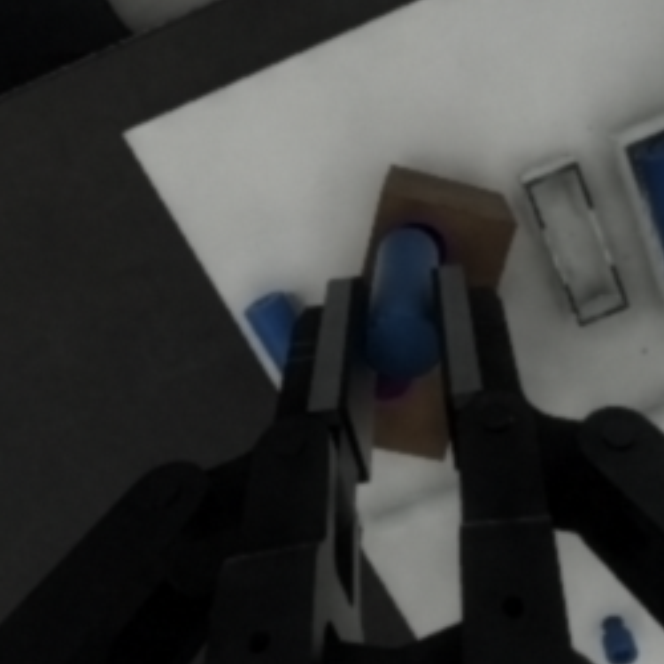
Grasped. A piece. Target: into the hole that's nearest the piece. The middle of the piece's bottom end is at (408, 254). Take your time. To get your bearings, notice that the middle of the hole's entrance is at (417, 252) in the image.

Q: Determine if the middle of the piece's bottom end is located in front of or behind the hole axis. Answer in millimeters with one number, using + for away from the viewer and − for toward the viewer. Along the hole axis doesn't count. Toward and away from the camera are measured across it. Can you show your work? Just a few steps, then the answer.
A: Leading end at (408, 254), hole at (417, 252)
Gap along the axis ≈ 4.2 mm
Pushed straight in, it lands at (408, 249)
Its miss has a component of 1.5 px toward the viewer
Scale that way ≈ 3.41 px/mm
Offset = 1.5 / 3.41 = 0.4 mm
Final answer: -0.4

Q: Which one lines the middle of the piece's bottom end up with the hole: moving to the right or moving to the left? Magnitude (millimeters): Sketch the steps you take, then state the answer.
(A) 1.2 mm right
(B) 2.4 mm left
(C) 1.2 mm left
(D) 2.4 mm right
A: Leading end at (408, 254), hole at (417, 252)
Gap along the axis ≈ 4.2 mm
Pushed straight in, it lands at (408, 249)
Its miss has a component of 8.6 px to the left
Scale that way ≈ 3.6 px/mm
Offset = 8.6 / 3.6 = 2.4 mm
Final answer: D

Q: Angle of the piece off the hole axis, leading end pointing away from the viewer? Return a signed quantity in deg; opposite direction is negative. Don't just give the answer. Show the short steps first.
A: If it were straight, the piece would be seen about 18° from end-on
It's seen about 23° from end-on
Its tail end leans 23 - 18 = 5° away from the viewer, so its leading end points toward the viewer
Final answer: -5

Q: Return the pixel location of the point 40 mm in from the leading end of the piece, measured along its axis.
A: (403, 326)

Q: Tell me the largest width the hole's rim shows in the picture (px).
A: 60 px

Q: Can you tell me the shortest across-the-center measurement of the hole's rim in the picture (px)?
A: 57 px

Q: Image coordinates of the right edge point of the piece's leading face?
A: (437, 257)

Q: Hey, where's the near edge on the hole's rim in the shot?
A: (420, 222)

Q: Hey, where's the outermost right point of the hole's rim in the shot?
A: (447, 255)

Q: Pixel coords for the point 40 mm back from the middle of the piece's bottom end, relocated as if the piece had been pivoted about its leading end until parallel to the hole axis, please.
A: (401, 312)

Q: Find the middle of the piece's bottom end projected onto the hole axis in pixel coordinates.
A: (416, 256)

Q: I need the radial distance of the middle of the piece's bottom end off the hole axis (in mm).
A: 2.4 mm
